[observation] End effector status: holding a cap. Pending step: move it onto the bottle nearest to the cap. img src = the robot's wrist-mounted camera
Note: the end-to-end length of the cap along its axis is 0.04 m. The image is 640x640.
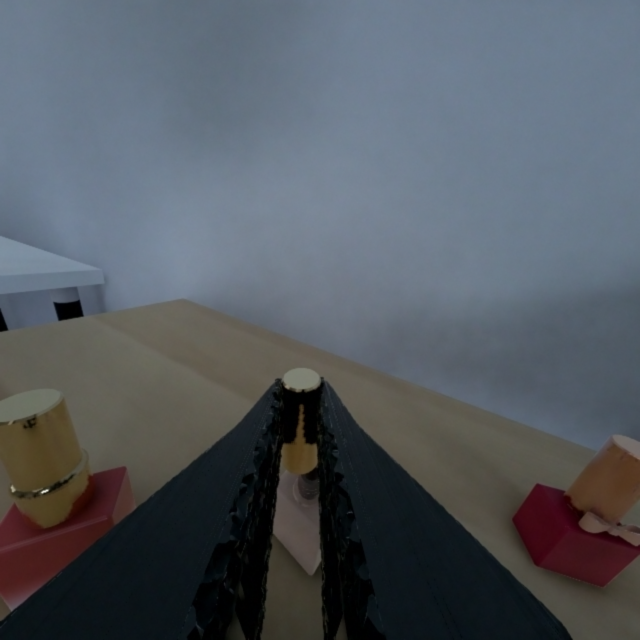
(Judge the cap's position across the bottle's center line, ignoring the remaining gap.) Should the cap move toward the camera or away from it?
away
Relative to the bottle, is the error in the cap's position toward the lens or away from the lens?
Toward the lens
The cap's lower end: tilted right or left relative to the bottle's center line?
right
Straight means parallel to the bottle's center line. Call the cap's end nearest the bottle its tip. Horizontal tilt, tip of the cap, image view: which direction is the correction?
Left
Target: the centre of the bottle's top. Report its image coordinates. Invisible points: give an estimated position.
(311, 473)
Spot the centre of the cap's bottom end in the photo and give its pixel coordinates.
(300, 455)
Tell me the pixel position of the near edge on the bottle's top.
(310, 484)
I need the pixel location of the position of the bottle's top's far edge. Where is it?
(313, 462)
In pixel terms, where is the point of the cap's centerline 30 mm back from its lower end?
(301, 398)
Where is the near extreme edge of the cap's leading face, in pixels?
(296, 474)
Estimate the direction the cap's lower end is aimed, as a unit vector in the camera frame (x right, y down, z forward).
[-0.04, 0.93, 0.35]
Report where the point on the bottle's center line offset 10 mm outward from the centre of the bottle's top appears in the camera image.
(314, 457)
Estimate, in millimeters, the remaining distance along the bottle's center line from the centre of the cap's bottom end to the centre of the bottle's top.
10 mm
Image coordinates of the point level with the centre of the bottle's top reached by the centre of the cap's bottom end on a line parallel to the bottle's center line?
(297, 472)
